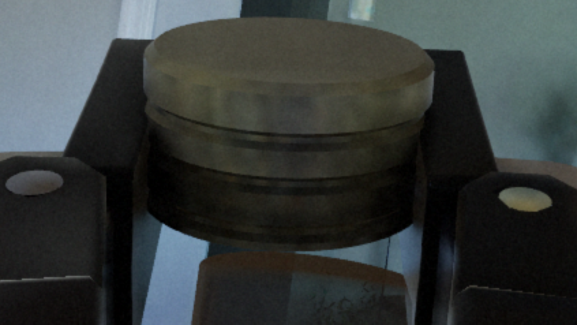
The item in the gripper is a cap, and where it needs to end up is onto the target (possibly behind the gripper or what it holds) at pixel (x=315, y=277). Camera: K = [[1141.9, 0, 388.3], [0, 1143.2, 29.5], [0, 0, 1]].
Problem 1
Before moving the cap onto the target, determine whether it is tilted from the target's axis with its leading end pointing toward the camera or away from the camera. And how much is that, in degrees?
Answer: Away, 13 degrees
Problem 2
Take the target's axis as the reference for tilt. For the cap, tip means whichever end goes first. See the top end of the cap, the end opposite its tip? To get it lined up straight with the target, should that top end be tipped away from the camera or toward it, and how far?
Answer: Away from the camera, 13 degrees.
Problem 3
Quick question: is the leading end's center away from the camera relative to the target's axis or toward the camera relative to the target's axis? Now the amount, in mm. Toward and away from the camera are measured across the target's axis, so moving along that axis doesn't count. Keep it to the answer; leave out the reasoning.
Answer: Away, 3.4 mm
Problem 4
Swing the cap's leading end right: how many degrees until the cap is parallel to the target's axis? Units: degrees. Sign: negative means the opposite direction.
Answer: -4
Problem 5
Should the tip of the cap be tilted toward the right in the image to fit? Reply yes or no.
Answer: no
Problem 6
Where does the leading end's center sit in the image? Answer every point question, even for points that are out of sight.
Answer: (284, 195)
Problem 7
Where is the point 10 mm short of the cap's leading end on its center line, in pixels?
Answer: (288, 108)
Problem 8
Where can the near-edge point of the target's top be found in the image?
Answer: (314, 304)
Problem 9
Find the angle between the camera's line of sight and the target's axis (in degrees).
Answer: 78 degrees
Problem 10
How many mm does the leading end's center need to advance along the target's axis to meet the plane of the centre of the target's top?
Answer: 7.8 mm
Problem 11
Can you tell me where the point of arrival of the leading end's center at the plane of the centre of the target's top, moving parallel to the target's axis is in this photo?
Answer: (274, 265)
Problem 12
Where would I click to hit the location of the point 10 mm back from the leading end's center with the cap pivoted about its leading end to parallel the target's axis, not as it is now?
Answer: (296, 105)
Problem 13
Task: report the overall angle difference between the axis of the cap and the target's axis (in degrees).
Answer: 14 degrees
